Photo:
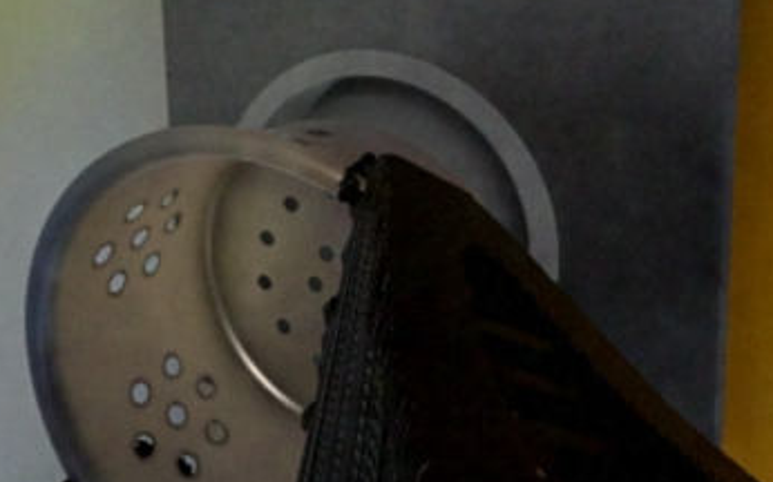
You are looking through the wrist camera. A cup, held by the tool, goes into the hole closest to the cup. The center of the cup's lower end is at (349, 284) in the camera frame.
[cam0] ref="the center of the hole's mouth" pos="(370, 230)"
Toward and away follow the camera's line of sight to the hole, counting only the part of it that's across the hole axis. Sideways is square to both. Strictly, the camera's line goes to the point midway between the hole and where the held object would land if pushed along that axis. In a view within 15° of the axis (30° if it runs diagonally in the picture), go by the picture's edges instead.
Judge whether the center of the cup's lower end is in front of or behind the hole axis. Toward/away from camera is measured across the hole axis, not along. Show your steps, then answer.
Leading end at (349, 284), hole at (370, 230)
Gap along the axis ≈ 28.5 mm
Pushed straight in, it lands at (409, 229)
Its miss has a component of 30.5 px toward the viewer
Scale that way ≈ 4.09 px/mm
Offset = 30.5 / 4.09 = 7.5 mm
Answer: In front
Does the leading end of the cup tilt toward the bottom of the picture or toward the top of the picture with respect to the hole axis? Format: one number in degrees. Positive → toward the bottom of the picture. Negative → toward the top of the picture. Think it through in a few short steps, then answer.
Leading end at (349, 284)
30 mm back along its center line: (261, 384)
If it were straight, that would be at (253, 373)
The difference has a component of 13.6 px toward the bottom of the picture
At about 7.69 px/mm, that's 13.6 / 7.69 = 1.8 mm
Its tail end leans asin(1.8 / 30) = 3° that way, so its leading end points toward the top of the picture
Answer: -3
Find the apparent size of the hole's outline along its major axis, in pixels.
322
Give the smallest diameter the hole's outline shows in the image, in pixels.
269
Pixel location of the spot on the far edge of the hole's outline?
(278, 311)
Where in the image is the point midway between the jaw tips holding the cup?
(256, 335)
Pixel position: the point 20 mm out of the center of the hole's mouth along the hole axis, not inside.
(327, 265)
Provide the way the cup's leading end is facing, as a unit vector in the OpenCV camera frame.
[0.41, -0.17, 0.90]
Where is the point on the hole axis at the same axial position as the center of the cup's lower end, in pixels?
(305, 283)
